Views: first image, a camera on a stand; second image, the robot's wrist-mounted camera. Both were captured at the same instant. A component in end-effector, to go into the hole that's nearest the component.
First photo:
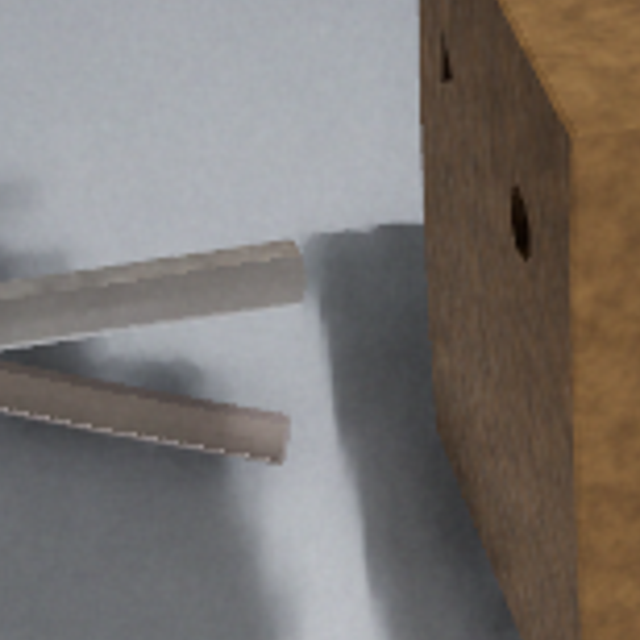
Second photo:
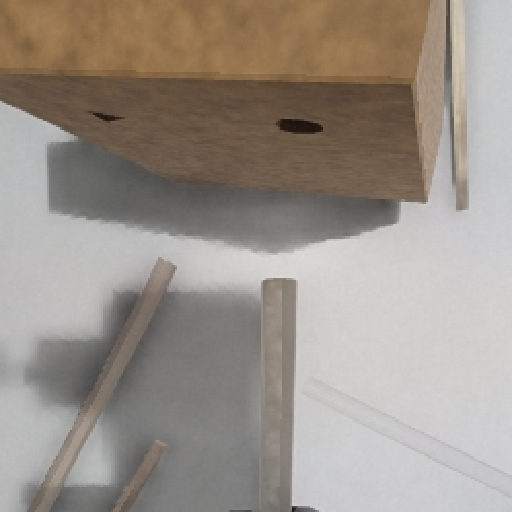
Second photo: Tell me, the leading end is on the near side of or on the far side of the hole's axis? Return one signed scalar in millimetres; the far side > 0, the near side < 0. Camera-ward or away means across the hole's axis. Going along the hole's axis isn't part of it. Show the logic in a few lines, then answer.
The second photo: leading end at x=279, y=281, hole at x=298, y=126
The first photo: leading end at x=295, y=274, hole at x=520, y=224
Let g be the gap along the axis, d the offset away from the second photo's camera, and s the offset to the right in the second photo
s ≈ 0.1 mm
In the second photo it looks 23.7 mm out along the axis: 0.97 g + 0.23 d = 23.7
In the first photo it looks 1.1 mm across the axis (down is positive): 0.66 d + 0.75 s = 1.1
Solving: g = 24.1 mm, d = 1.6 mm
=> +1.6
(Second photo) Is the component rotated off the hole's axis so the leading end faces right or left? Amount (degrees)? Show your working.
Leading end at x=279, y=281
30 mm back along its center line: x=276, y=444
If it were straight, that would be at x=259, y=438
The difference has a component of 16.3 px right
At about 5.03 px/mm, that's 16.3 / 5.03 = 3.2 mm
Its back end leans asin(3.2 / 30) = 6° that way, so its leading end points left
=> Left, 6 deg
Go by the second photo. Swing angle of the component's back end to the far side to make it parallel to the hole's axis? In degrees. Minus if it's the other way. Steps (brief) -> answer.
If it were straight, the component would be seen about 90° from end-on
It's seen about 79° from end-on
Its back end leans 90 - 79 = 11° to the near side, so its leading end points to the far side
=> +11
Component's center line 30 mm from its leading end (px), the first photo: x=9, y=313
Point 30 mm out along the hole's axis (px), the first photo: x=236, y=273
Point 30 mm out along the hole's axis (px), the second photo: x=274, y=316
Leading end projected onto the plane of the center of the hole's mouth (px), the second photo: x=298, y=129
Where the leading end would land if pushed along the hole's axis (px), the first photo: x=519, y=236
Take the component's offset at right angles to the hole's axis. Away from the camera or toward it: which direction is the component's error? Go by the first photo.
Away from the camera.
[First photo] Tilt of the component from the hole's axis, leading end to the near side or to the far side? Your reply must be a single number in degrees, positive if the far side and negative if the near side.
+12
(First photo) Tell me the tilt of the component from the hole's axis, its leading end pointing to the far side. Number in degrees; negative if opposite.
+12
